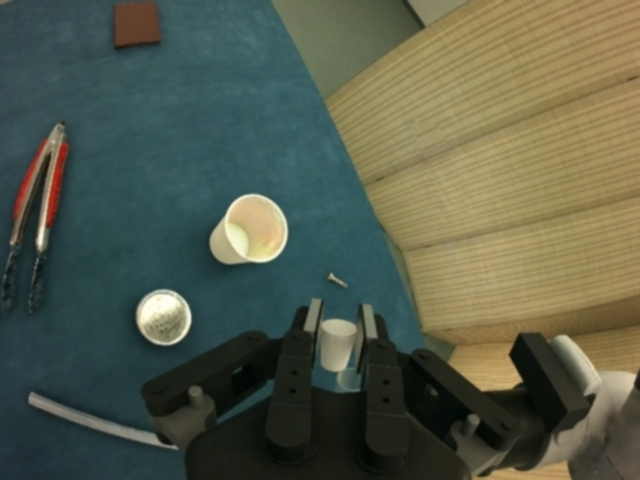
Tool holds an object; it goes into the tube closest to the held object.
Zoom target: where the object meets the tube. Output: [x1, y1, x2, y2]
[270, 310, 380, 420]
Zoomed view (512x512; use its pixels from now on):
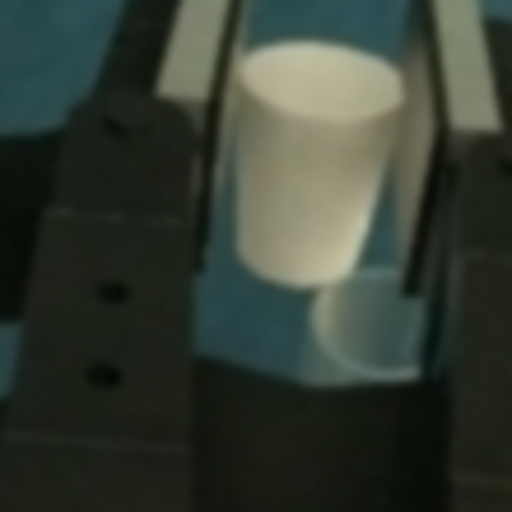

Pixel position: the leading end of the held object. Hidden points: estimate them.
(296, 256)

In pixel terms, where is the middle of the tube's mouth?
(385, 318)

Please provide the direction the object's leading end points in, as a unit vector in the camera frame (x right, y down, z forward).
[-0.11, 0.98, 0.17]

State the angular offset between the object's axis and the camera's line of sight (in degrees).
57.3

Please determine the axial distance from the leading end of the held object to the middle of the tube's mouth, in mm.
17

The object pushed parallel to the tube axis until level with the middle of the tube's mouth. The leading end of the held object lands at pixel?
(282, 340)

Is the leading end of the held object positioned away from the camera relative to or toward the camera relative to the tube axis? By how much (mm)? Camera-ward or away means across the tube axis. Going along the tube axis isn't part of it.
7 mm toward

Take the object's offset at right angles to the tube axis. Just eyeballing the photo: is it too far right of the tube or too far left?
It's too far left.

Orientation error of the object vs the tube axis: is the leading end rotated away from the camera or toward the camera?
toward

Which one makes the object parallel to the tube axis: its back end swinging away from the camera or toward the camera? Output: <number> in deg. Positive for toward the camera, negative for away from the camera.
+12.1

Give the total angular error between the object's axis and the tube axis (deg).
12.1
